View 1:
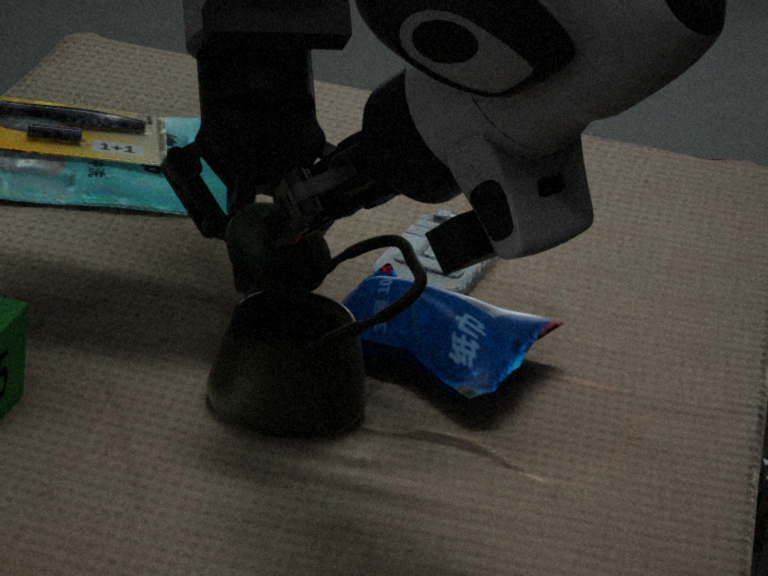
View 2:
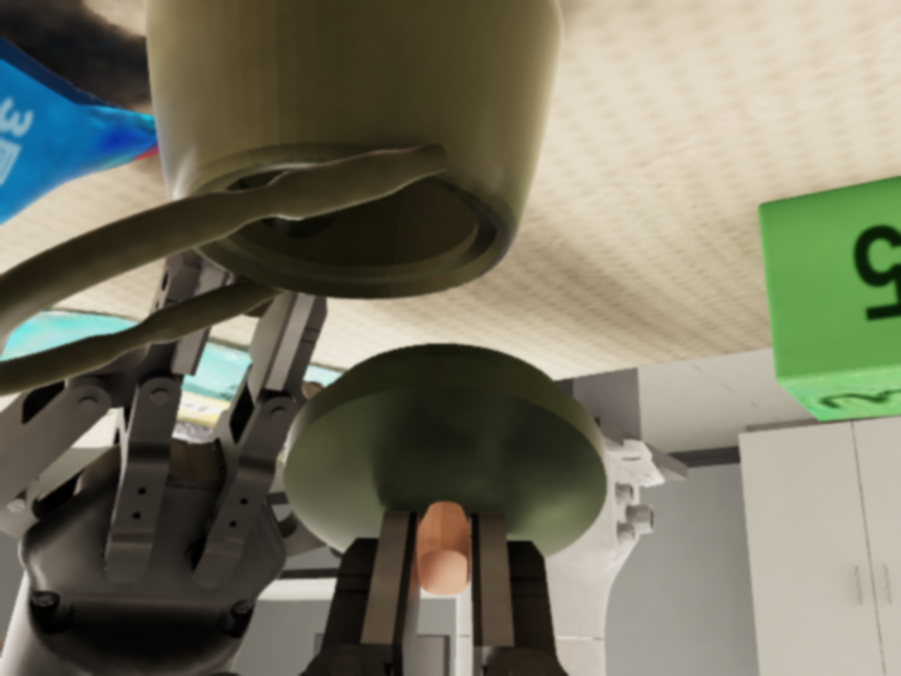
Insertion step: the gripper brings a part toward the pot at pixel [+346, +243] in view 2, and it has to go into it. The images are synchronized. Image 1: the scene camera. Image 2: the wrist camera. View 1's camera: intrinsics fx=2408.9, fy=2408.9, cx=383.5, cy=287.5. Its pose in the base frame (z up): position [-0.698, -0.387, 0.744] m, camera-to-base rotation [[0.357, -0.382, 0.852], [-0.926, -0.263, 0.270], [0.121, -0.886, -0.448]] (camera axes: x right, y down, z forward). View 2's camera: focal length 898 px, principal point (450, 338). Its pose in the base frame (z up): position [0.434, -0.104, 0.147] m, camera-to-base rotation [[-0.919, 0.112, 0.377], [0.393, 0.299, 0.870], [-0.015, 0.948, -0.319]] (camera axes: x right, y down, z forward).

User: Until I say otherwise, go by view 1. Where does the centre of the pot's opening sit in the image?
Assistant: (295, 316)

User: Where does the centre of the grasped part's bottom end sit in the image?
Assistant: (270, 260)

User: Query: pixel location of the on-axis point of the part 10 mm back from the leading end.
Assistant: (277, 249)

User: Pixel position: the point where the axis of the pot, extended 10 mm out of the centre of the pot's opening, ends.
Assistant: (297, 301)

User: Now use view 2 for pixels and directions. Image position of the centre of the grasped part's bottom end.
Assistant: (447, 435)

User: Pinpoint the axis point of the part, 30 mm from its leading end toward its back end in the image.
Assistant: (442, 558)

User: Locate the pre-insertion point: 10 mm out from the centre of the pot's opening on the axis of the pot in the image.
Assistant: (344, 284)

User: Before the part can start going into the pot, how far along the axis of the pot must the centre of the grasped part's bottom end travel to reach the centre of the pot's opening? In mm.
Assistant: 43.2 mm

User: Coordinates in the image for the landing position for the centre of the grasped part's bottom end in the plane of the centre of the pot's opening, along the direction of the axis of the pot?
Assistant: (450, 250)

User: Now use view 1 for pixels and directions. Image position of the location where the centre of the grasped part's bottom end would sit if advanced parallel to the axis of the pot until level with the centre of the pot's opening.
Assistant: (263, 323)

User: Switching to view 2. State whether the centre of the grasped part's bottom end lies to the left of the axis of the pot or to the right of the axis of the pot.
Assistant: right

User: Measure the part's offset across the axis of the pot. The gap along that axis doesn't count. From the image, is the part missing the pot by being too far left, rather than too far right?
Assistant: No

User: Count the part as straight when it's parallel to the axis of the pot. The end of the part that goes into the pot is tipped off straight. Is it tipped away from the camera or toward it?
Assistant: away

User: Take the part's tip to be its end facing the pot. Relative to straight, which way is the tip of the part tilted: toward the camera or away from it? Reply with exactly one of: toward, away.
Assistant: away

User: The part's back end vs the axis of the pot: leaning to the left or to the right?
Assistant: left

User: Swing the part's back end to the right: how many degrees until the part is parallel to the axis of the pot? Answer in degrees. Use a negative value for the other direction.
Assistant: 3

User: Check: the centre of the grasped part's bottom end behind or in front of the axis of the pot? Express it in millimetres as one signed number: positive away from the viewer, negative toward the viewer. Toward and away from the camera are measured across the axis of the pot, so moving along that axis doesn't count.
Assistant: 1.8

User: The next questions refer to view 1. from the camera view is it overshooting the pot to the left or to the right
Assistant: to the left
